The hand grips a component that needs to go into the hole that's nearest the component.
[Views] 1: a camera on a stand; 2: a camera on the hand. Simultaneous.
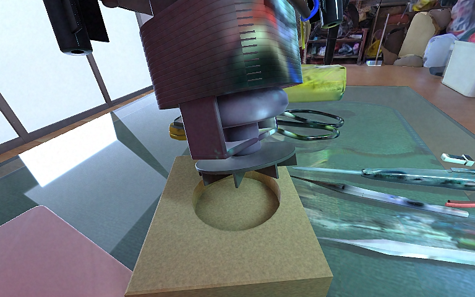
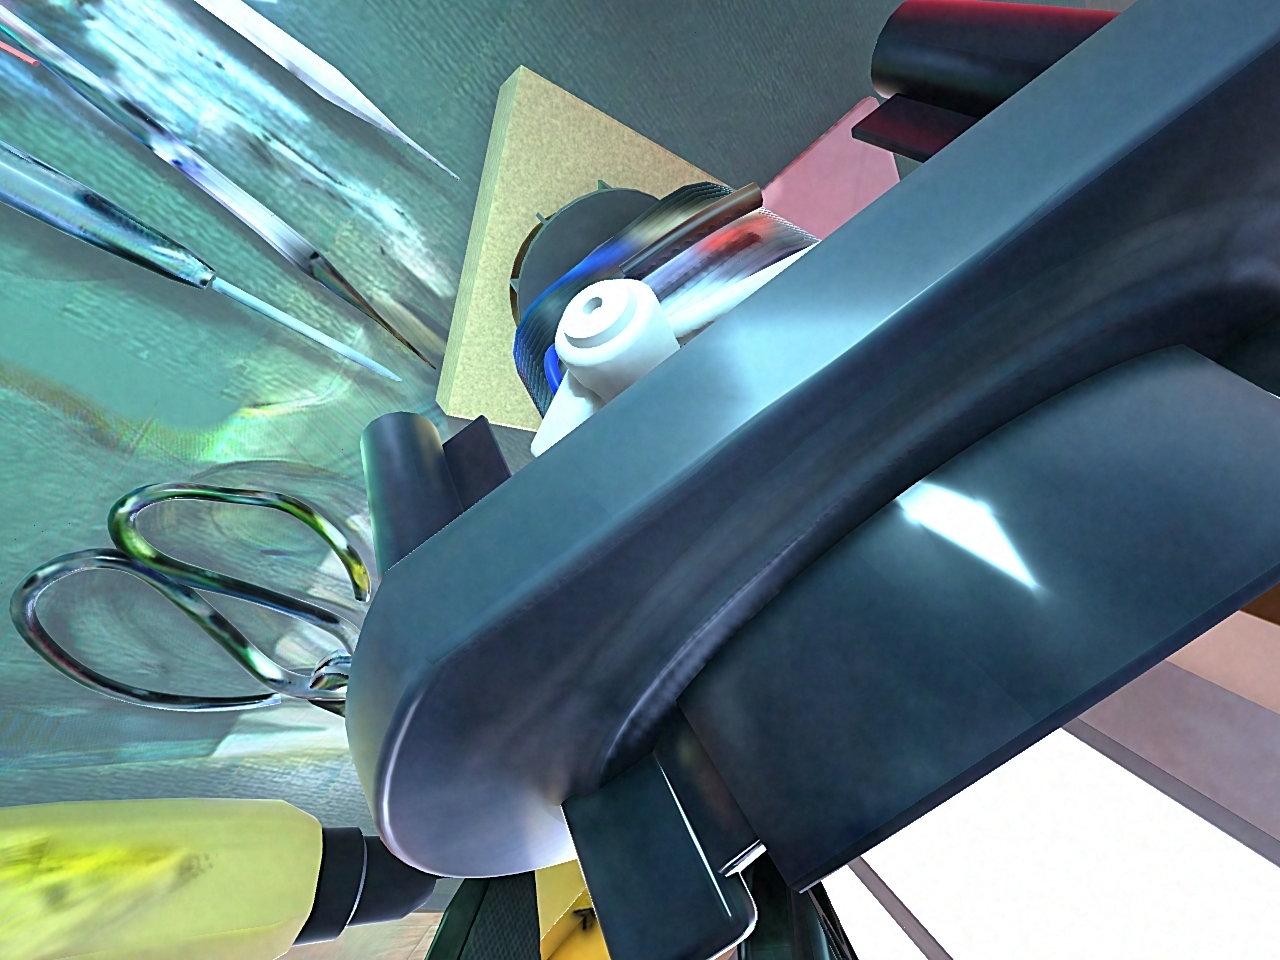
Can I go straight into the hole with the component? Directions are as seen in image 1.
No. Tilt the component's back end 7° right and 21° towards the camera, pivoting on its leading end. Shift the component 9 mm left and 4 mm away from the camera. Then guide it straight in.
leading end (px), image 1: (247, 167)
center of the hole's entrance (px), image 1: (236, 192)
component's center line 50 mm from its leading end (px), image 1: (233, 92)
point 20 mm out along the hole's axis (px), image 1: (234, 171)
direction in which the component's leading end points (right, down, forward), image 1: [0.18, 0.96, 0.19]
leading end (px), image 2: (600, 281)
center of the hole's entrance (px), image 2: (590, 297)
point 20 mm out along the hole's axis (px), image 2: (612, 300)
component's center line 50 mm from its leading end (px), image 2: (665, 352)
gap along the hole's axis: 26 mm
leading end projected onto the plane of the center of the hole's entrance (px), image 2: (573, 280)
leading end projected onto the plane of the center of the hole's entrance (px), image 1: (248, 195)
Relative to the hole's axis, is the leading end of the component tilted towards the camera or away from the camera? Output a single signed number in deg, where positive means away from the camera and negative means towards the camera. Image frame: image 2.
-2
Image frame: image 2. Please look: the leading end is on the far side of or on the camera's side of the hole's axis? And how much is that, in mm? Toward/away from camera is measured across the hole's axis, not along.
camera's side, 8 mm
